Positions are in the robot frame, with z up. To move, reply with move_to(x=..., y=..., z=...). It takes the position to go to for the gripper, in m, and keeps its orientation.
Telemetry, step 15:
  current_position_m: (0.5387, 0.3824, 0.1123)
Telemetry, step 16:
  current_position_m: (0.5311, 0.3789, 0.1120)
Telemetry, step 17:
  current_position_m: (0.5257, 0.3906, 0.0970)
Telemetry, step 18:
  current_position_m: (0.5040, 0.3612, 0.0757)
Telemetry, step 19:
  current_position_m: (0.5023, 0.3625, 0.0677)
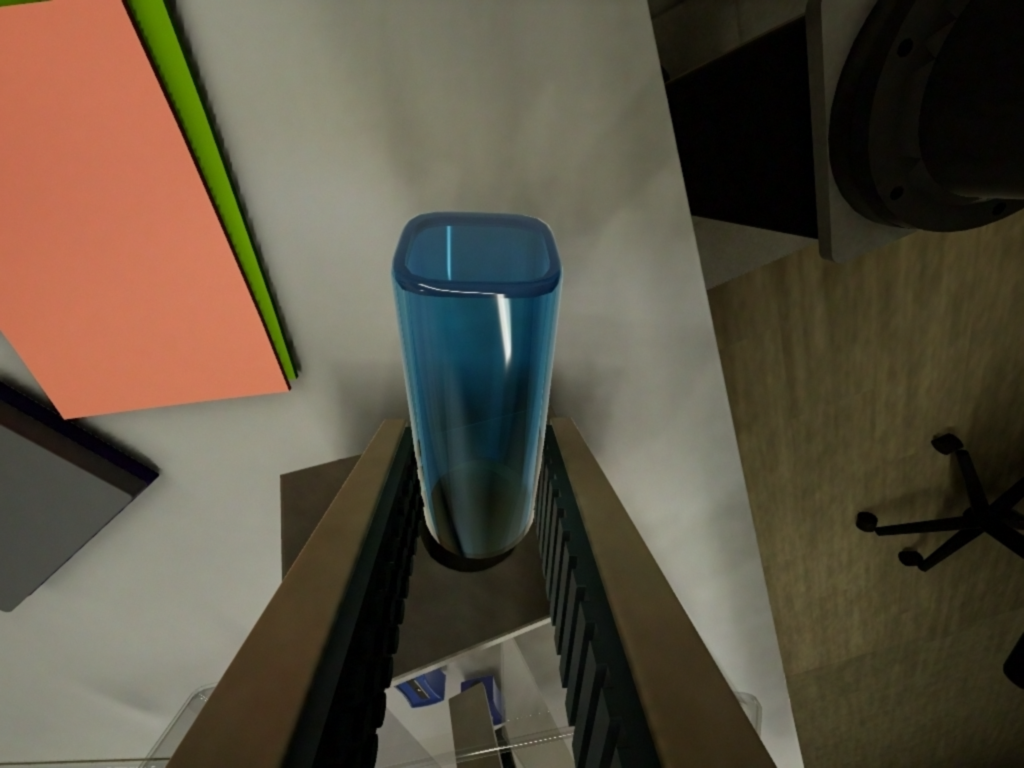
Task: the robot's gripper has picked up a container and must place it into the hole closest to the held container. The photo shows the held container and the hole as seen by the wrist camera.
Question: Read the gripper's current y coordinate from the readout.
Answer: 0.3625 m
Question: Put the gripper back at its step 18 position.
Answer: move_to(x=0.5040, y=0.3612, z=0.0757)
